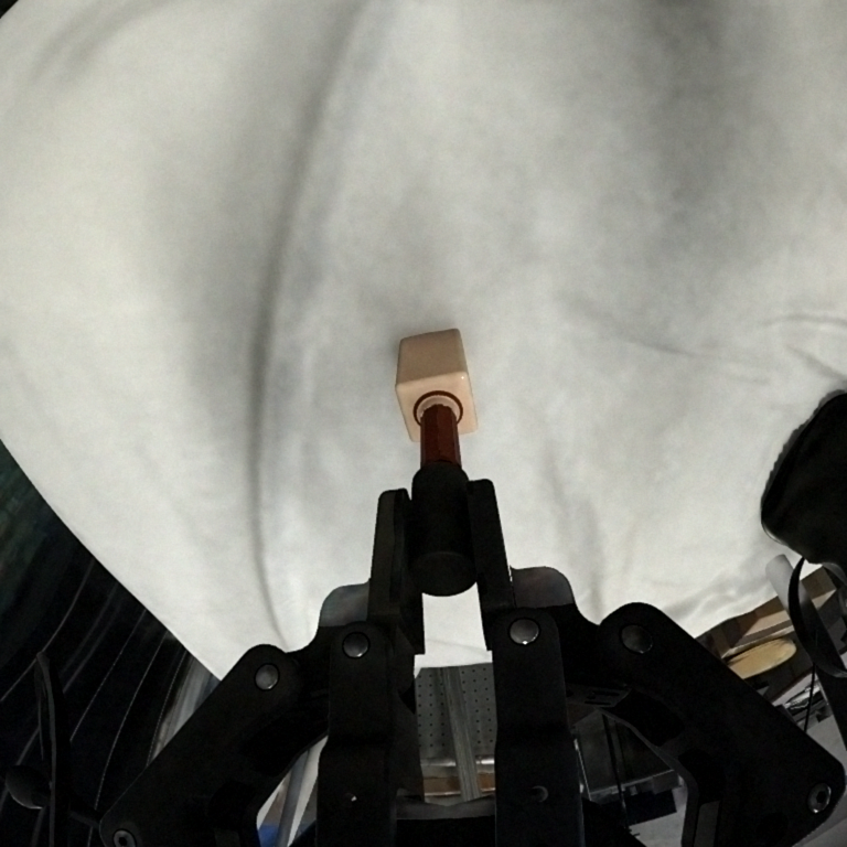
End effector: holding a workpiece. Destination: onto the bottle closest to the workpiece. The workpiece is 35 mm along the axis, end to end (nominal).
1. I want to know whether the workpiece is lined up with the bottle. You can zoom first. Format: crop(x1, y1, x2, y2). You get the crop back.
crop(330, 390, 550, 610)
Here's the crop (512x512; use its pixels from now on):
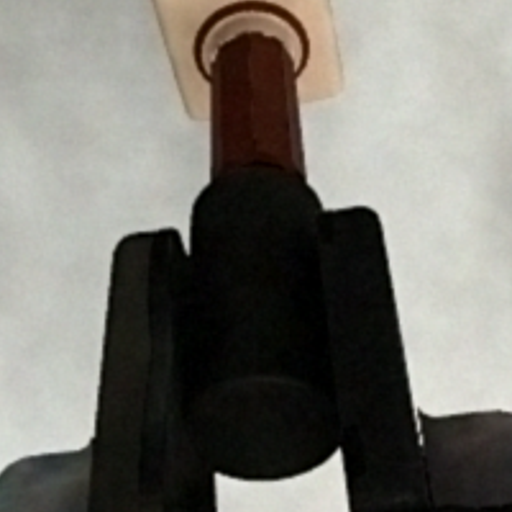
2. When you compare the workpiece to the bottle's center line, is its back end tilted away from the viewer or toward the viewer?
Toward
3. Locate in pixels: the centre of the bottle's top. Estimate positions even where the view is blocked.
[258, 188]
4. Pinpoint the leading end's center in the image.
[257, 219]
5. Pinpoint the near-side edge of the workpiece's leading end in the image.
[254, 164]
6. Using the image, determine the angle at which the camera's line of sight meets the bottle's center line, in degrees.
42°
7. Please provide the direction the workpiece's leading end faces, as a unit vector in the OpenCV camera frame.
[0.01, -0.50, 0.87]
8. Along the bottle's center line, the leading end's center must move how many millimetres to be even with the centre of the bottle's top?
6 mm
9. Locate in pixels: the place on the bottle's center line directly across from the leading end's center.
[260, 222]
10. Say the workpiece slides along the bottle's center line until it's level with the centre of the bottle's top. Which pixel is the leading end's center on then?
[255, 185]
